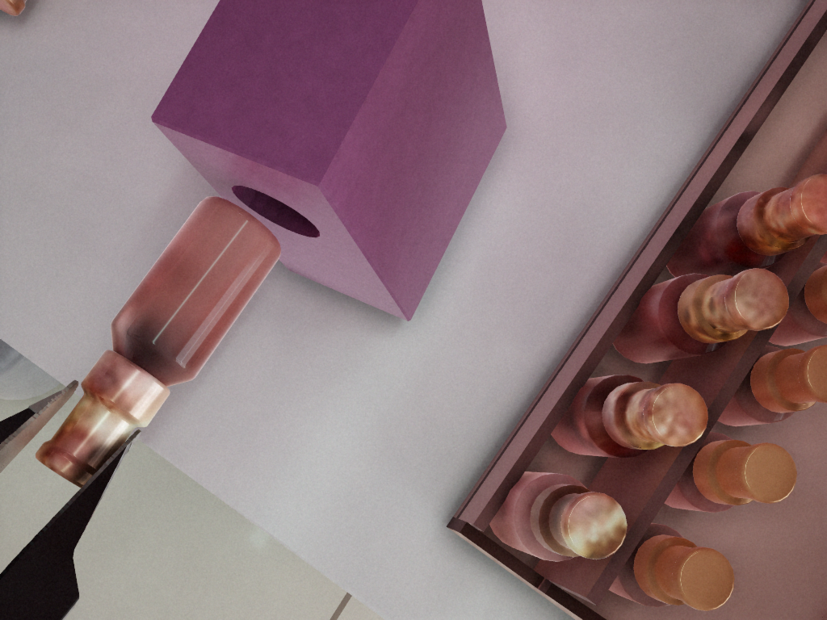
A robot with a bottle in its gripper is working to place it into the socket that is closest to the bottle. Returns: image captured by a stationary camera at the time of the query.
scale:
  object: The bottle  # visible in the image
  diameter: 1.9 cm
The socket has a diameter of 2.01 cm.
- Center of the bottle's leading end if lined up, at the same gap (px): x=264, y=233
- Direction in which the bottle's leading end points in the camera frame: [0.52, -0.81, 0.26]
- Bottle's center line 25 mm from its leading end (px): x=171, y=324
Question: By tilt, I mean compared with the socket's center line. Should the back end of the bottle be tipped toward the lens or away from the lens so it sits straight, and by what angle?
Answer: Away from the lens, 2°
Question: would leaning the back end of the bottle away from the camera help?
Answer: yes
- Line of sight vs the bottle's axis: 76°
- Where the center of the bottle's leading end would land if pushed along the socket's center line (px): x=258, y=200
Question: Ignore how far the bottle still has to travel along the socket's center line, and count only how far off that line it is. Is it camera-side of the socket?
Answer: Yes.
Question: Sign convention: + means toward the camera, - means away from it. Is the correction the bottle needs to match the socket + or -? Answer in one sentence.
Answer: The correction is -.
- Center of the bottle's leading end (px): x=246, y=221
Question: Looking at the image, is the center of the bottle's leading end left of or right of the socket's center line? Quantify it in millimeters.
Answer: 4.3 mm left
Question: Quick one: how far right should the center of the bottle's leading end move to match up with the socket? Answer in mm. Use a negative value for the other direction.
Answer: +4.3
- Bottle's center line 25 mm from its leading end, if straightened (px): x=184, y=332
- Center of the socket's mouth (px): x=276, y=212
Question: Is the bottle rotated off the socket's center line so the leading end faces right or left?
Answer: Right
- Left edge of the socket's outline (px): x=231, y=187
